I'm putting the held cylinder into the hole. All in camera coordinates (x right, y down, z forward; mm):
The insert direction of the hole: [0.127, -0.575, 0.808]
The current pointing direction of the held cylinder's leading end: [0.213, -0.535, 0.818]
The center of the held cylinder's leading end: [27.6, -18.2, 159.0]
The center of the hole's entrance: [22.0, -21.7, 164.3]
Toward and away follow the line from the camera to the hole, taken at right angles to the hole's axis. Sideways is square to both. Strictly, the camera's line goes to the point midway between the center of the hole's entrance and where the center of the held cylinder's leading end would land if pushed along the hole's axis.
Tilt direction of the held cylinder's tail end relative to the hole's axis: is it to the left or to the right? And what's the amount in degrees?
4.8 degrees left

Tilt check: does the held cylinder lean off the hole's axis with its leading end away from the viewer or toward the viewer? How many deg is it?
2.6 degrees away

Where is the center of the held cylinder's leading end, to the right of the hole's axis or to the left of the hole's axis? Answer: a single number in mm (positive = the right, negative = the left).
+6.3
